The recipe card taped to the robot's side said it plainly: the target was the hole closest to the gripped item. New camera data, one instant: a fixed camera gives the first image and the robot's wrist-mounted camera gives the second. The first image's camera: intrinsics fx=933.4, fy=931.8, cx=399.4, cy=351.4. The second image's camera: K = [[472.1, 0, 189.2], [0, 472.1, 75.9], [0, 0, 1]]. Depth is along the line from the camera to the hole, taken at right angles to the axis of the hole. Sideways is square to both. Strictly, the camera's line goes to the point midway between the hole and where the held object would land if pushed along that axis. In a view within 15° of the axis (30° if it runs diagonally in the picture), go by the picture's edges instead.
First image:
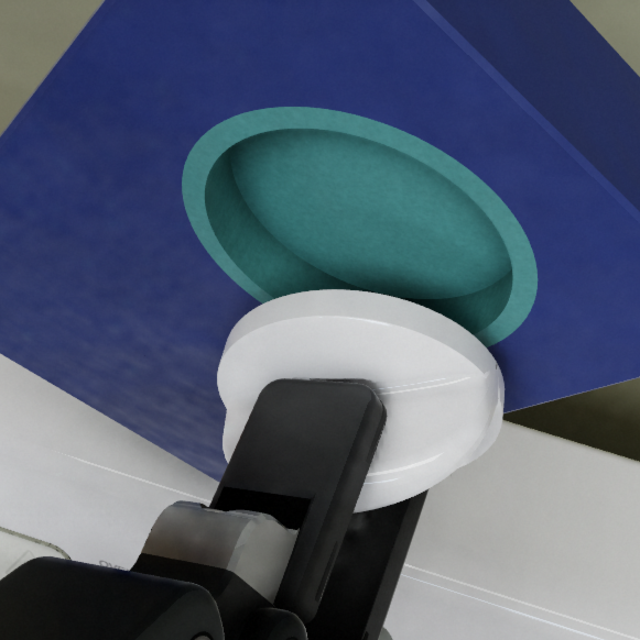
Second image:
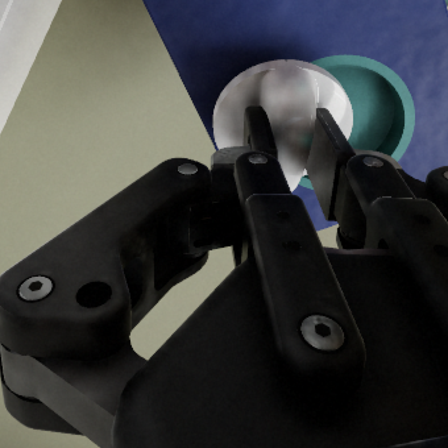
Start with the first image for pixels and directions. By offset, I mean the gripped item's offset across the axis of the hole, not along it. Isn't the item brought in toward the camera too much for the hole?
No

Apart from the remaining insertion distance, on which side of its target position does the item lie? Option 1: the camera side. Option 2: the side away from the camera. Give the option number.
2

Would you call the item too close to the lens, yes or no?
No

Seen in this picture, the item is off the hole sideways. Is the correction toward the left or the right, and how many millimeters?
Toward the left, 9.5 mm

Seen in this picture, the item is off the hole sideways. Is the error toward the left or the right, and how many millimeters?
Toward the right, 9.5 mm

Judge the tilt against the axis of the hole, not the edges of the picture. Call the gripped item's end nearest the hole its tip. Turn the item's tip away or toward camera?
toward

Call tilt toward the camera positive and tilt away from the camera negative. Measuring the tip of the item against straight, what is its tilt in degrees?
-7°

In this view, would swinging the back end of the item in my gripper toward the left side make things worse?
No
